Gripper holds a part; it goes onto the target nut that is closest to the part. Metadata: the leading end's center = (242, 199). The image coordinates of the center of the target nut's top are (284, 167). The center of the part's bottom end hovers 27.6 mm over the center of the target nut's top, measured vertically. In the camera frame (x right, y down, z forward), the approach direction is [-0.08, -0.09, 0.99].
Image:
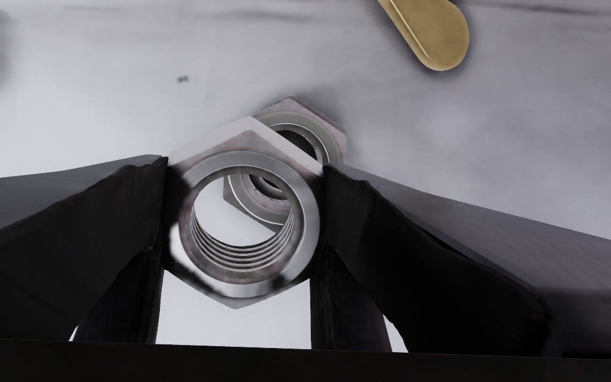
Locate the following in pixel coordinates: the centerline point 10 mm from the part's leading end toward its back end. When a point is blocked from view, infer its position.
(242, 221)
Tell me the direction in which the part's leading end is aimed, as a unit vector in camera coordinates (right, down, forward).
[-0.08, -0.29, 0.95]
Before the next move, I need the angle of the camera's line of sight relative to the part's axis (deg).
18
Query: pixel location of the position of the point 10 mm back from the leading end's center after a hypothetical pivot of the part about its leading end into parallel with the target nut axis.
(242, 206)
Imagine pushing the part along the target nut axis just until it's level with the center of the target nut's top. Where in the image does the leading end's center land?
(243, 185)
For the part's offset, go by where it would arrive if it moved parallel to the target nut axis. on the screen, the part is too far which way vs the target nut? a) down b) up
a
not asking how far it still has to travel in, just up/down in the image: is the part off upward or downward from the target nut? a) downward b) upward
a
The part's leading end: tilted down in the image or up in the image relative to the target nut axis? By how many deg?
12° up
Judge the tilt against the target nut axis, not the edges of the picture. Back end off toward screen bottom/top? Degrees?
Toward screen bottom, 12°
